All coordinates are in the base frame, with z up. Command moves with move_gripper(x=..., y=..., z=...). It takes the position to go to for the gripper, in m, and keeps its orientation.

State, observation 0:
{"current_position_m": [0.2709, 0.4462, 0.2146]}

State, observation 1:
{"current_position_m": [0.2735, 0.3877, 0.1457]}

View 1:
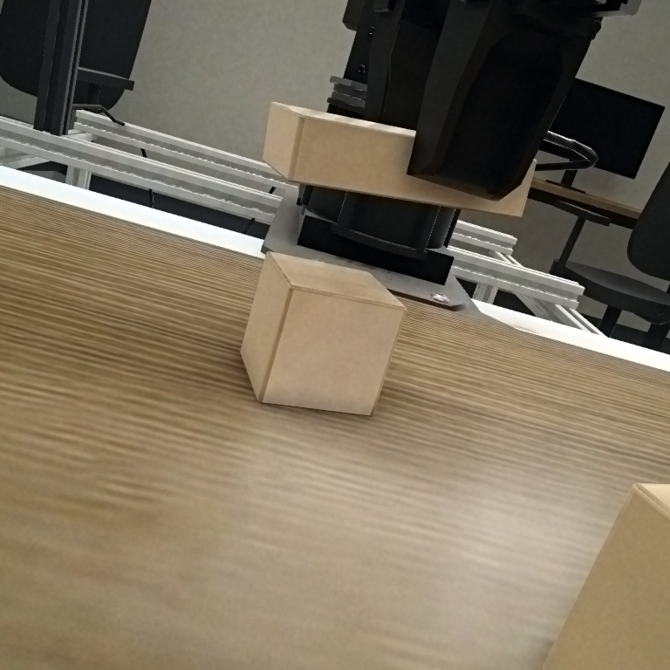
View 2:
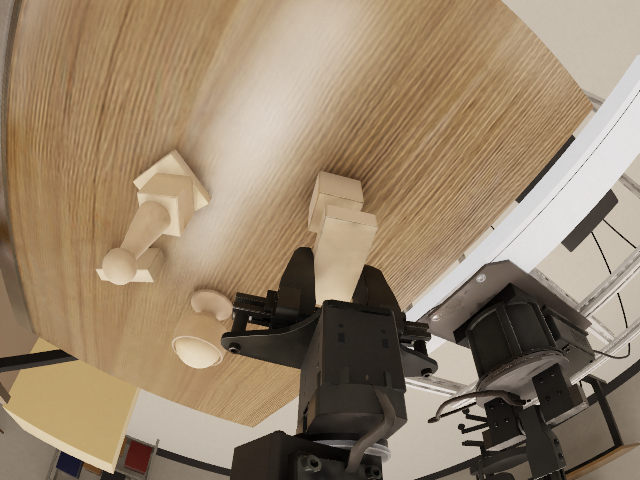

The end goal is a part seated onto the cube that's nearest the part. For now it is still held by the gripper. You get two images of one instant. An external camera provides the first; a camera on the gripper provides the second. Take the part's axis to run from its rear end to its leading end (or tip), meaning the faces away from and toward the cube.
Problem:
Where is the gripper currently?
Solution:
[0.2735, 0.3877, 0.1457]
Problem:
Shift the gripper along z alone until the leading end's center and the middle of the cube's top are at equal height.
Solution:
move_gripper(x=0.2735, y=0.3877, z=0.1216)
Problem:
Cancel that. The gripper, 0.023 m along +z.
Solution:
move_gripper(x=0.2735, y=0.3877, z=0.1687)
